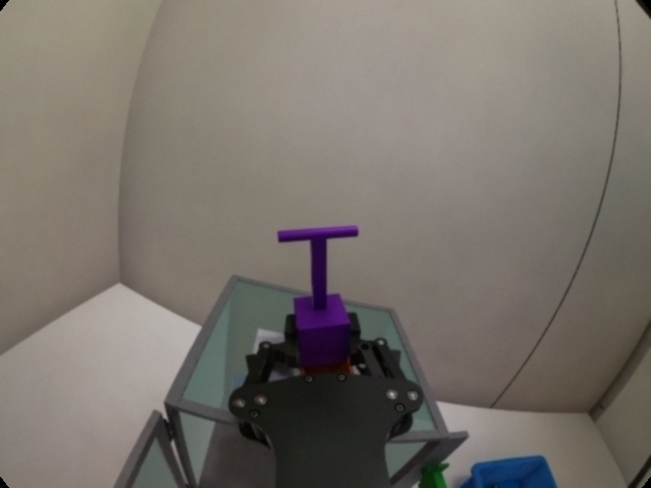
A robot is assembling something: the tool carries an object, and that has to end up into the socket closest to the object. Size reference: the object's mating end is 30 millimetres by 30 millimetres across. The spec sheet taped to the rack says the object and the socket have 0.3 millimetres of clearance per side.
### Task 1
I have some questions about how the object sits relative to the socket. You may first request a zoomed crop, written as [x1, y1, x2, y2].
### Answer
[200, 180, 460, 440]
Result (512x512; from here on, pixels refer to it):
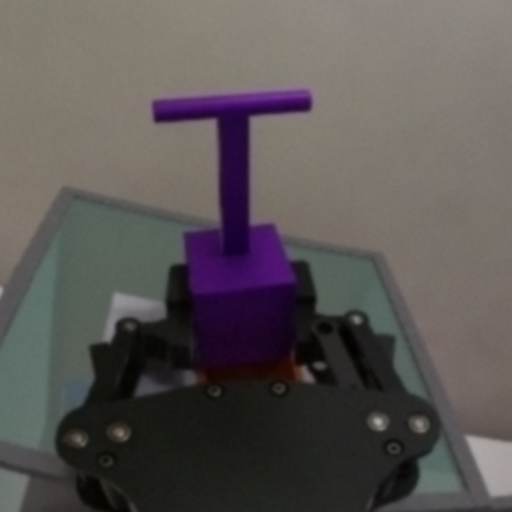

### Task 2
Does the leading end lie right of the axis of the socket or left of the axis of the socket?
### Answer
Left

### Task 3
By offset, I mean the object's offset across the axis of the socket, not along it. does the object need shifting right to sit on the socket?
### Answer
yes

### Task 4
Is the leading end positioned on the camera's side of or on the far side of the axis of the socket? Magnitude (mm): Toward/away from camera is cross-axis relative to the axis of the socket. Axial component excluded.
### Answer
5.5 mm to the far side

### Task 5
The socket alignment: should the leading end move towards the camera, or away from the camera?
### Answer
Towards

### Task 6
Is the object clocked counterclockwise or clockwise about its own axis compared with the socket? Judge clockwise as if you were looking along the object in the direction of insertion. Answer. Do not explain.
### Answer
Counterclockwise

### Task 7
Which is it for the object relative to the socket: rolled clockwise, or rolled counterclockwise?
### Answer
Counterclockwise

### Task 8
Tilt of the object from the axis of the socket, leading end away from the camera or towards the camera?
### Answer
Away

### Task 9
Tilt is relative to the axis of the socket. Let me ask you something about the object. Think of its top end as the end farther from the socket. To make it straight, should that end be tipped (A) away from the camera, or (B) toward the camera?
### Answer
A

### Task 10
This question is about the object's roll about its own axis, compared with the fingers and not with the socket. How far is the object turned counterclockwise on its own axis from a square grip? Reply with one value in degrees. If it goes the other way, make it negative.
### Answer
7

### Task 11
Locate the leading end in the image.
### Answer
[237, 331]

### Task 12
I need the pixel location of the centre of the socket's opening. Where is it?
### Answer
[250, 362]

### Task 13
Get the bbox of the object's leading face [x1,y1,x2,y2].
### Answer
[189, 297, 291, 369]

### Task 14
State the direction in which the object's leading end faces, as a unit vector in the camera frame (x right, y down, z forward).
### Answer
[0.00, 0.90, 0.43]

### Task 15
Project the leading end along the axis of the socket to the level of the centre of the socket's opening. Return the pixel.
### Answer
[233, 345]
